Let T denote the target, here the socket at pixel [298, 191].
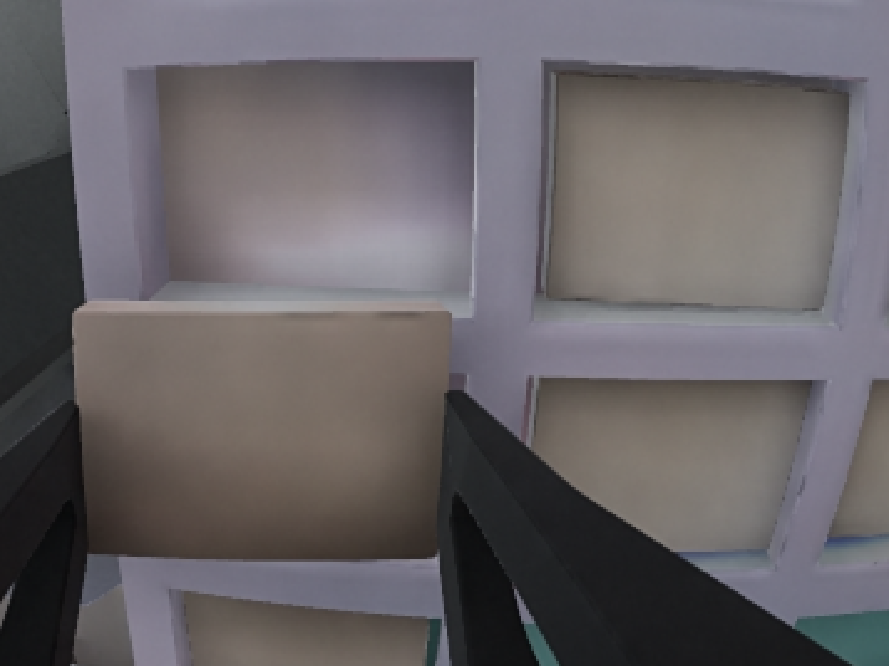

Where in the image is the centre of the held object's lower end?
(262, 422)
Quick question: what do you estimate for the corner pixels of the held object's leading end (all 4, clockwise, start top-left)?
(88, 299), (438, 299), (426, 531), (99, 527)
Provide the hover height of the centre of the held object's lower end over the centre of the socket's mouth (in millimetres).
17.5 mm
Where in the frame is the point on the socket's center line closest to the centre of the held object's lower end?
(274, 216)
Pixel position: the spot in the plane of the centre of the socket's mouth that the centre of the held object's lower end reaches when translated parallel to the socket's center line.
(286, 374)
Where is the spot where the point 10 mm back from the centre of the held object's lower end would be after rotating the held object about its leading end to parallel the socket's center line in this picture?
(245, 454)
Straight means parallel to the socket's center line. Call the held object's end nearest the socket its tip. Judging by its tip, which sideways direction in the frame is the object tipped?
Left
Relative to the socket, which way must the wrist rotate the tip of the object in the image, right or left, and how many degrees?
Right, 12 degrees
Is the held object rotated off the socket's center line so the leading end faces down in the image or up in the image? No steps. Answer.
down
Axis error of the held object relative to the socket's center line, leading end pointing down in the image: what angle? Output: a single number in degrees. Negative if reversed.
+11
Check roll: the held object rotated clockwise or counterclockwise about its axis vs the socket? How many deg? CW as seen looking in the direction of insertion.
clockwise, 1 deg
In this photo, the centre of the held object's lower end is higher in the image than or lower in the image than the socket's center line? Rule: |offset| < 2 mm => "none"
lower
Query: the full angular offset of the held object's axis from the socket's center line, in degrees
16 deg
